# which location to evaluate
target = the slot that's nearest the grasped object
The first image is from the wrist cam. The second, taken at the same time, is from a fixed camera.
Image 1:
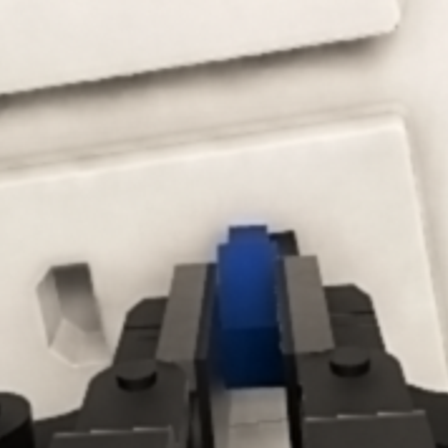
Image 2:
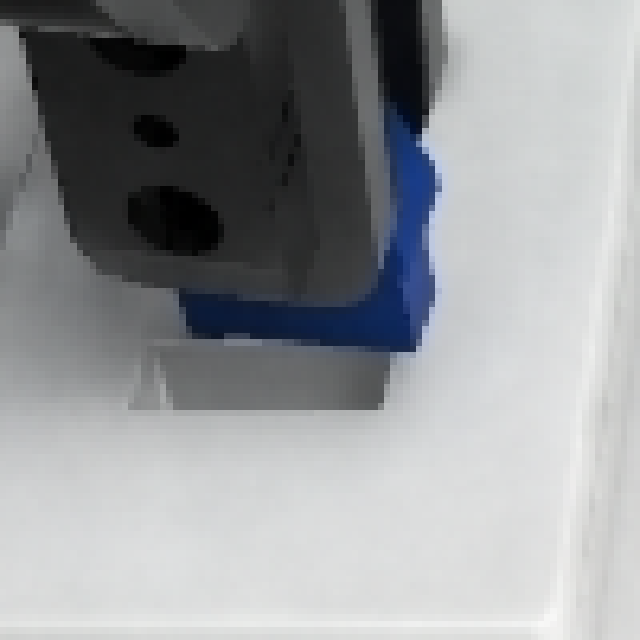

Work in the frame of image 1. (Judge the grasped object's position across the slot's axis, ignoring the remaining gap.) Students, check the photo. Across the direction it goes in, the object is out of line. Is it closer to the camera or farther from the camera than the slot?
Closer
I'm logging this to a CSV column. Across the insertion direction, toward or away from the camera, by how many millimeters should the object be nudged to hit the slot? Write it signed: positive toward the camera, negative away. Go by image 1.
-2.2
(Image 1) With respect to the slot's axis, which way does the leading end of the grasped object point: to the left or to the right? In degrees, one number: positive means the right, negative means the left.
-4
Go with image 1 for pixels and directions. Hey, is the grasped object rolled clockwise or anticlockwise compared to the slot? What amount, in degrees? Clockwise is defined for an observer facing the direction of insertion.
clockwise, 7°
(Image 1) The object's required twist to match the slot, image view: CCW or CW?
CCW
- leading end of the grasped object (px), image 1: [251, 276]
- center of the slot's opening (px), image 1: [282, 287]
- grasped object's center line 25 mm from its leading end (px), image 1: [252, 354]
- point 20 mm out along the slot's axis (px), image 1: [278, 350]
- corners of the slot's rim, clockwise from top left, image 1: [250, 236], [294, 230], [315, 338], [271, 343]
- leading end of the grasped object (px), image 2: [313, 311]
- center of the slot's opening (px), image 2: [261, 374]
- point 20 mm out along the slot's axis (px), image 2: [205, 169]
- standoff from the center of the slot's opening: 0.20 cm
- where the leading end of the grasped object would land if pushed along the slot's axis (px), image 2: [317, 331]
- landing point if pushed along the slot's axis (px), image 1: [251, 271]
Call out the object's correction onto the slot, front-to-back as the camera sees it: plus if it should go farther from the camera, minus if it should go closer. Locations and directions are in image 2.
-3.2 mm
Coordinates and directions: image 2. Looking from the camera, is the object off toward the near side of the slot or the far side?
Far side
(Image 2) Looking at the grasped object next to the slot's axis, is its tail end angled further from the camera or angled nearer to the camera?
nearer
